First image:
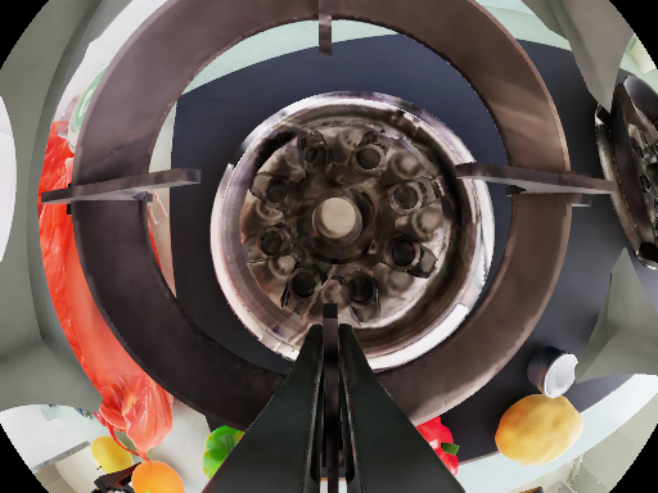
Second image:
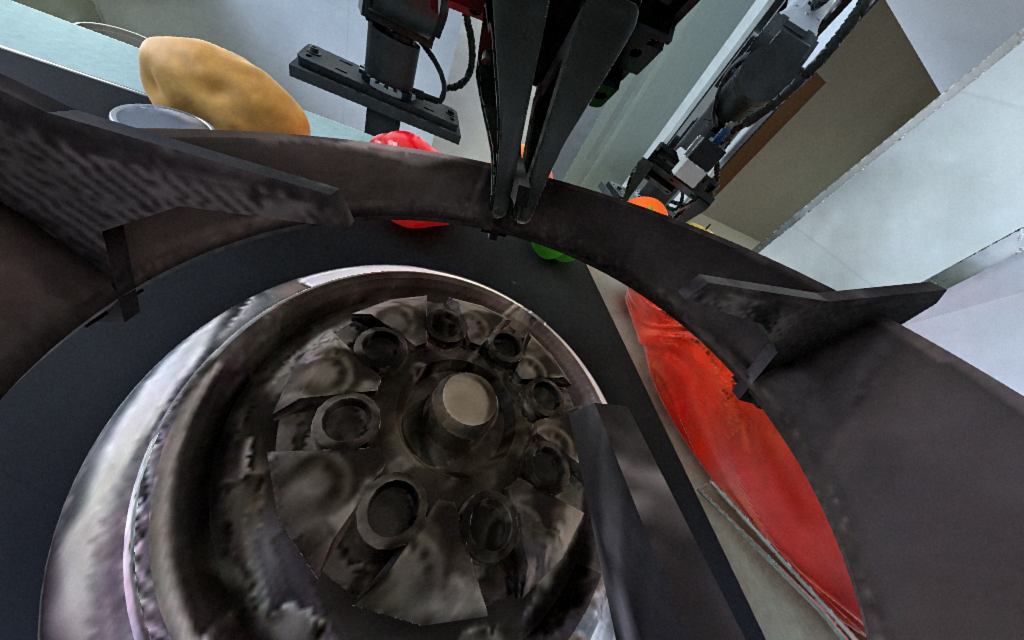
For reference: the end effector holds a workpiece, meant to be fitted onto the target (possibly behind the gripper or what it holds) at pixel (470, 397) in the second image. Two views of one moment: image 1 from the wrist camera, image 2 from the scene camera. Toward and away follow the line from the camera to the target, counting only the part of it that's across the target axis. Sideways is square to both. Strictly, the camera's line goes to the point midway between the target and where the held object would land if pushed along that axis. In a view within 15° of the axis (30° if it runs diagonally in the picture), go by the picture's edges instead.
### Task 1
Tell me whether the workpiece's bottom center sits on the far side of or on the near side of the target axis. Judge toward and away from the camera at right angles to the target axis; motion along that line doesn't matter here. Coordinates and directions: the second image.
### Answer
near side

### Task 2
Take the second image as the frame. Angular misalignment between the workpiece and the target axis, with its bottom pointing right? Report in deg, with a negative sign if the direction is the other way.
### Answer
12

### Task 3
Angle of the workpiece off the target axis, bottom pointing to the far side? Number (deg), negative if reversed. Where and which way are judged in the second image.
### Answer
-3

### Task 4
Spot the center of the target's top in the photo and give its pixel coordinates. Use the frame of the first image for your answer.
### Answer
[334, 217]

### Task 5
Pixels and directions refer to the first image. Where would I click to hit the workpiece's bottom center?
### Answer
[328, 185]

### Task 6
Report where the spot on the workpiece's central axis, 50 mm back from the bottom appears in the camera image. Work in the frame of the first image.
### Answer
[327, 161]

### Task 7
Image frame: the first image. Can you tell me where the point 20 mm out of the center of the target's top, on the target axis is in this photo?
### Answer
[329, 211]

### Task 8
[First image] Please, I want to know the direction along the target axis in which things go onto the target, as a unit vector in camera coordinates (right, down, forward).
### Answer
[0.16, 0.06, 0.98]

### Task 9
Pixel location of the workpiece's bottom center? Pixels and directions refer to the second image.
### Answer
[499, 368]

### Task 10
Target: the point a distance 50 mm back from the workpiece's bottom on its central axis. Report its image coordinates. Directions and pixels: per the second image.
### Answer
[548, 236]

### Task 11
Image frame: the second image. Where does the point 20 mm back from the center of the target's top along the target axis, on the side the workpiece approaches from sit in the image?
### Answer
[486, 375]

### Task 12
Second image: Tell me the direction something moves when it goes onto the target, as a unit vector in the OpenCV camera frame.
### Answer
[-0.42, 0.62, 0.66]

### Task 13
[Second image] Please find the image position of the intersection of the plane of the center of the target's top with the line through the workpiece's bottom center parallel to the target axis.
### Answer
[464, 415]

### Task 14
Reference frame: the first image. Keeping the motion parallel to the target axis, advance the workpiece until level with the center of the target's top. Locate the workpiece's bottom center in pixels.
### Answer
[338, 203]
